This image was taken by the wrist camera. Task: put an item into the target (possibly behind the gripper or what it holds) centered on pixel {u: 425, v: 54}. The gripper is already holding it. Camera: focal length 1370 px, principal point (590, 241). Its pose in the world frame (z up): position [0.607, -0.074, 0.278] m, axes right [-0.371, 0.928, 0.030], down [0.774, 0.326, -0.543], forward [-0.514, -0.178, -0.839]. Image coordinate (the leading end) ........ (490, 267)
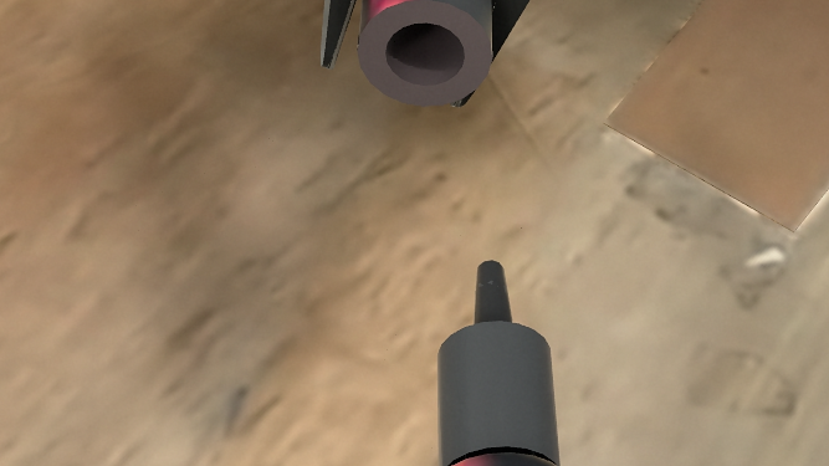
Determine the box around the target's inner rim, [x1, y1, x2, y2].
[385, 23, 464, 85]
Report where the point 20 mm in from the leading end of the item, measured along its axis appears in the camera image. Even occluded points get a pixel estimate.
(497, 418)
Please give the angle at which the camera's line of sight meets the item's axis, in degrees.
48°
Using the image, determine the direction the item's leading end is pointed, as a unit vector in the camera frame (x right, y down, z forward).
[-0.08, -0.73, 0.68]
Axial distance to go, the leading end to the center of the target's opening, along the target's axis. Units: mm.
23.4 mm
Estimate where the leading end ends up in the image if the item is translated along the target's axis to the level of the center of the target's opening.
(488, 126)
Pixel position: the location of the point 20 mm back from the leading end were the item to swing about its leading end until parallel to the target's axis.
(492, 415)
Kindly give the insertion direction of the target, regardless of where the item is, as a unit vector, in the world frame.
[-0.89, -0.41, -0.20]
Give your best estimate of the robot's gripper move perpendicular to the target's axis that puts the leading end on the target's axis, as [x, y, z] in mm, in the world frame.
[0.9, -7.1, 10.8]
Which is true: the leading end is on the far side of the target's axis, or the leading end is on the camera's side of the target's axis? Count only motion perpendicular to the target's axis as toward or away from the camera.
Far side
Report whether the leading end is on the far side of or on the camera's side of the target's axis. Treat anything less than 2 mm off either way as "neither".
Far side
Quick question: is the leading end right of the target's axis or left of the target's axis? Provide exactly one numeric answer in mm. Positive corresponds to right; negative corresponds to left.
7.5
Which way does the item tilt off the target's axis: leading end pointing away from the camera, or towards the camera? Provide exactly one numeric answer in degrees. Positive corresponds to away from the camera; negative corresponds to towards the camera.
-1
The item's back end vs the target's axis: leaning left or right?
Right
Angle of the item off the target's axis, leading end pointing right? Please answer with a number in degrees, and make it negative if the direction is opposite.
-2
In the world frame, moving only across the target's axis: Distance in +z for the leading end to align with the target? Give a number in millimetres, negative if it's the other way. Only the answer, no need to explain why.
10.8
